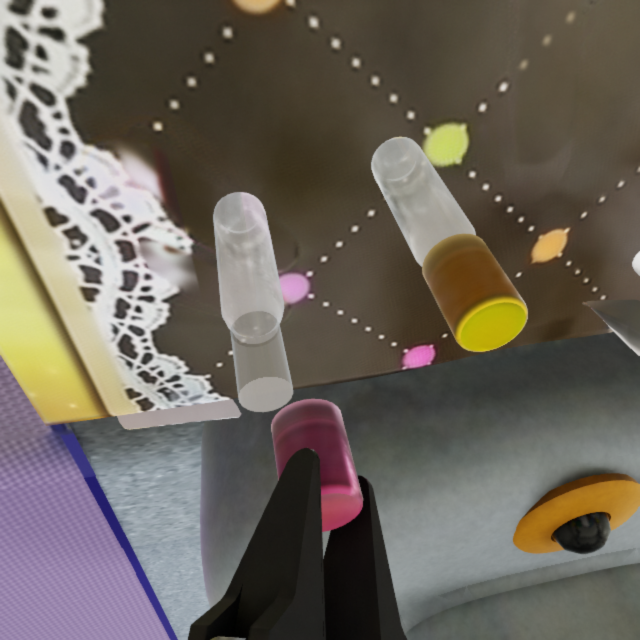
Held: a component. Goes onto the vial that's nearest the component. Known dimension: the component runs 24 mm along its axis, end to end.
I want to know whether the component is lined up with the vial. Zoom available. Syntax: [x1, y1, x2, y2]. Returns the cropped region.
[190, 320, 400, 530]
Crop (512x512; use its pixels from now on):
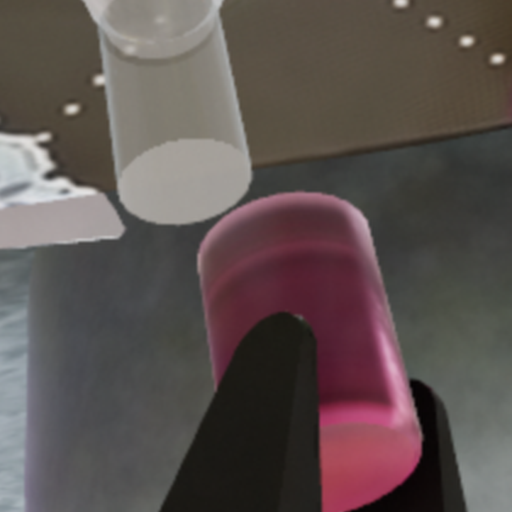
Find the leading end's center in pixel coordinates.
(284, 249)
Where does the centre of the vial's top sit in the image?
(185, 182)
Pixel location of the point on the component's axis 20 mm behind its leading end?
(322, 434)
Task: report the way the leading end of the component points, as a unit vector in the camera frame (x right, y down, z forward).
[-0.18, -0.66, 0.73]
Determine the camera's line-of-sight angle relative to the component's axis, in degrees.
52.9°
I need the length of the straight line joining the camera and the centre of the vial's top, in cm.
12.9 cm
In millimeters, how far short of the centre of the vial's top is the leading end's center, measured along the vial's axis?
3 mm
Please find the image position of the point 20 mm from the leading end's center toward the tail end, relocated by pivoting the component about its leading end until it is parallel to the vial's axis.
(326, 438)
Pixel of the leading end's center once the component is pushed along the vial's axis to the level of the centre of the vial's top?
(278, 223)
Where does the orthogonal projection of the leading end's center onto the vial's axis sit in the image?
(189, 210)
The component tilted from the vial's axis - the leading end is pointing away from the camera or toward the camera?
away
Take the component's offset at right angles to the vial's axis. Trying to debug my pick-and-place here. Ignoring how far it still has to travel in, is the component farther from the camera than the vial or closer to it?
Farther
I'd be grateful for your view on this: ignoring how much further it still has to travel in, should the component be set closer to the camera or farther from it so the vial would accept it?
closer
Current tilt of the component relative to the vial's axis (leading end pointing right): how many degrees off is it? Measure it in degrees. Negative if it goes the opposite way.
0.8
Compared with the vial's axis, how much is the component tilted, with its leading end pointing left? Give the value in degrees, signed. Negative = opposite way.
-0.8
